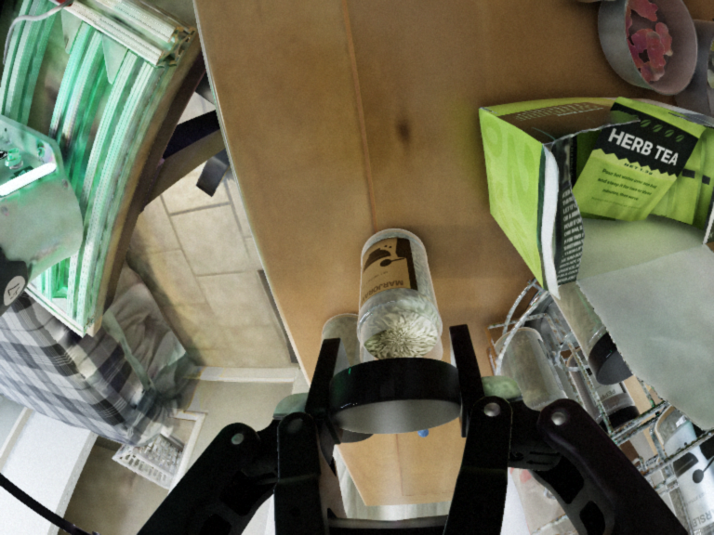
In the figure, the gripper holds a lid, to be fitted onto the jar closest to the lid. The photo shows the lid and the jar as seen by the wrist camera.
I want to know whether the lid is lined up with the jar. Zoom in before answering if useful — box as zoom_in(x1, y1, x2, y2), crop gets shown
zoom_in(140, 130, 470, 460)
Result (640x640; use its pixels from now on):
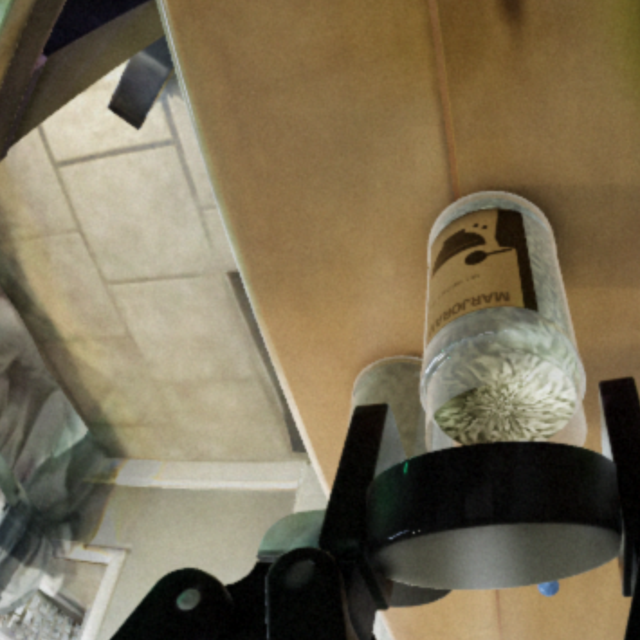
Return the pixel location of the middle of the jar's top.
[504, 406]
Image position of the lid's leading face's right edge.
[619, 481]
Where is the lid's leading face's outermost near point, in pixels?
[490, 440]
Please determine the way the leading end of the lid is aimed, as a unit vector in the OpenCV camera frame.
[-0.01, -0.75, 0.66]
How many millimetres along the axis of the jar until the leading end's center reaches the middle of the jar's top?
46.8 mm
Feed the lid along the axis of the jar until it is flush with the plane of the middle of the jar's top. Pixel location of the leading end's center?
[485, 324]
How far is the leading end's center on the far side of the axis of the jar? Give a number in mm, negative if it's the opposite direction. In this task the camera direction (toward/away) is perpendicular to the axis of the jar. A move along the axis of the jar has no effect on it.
-28.0
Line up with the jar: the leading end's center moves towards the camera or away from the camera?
away
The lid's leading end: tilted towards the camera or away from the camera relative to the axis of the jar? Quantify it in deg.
towards, 14°
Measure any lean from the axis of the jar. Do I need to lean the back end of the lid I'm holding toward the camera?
Yes.
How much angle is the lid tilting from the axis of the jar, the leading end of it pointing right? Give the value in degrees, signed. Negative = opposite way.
-1
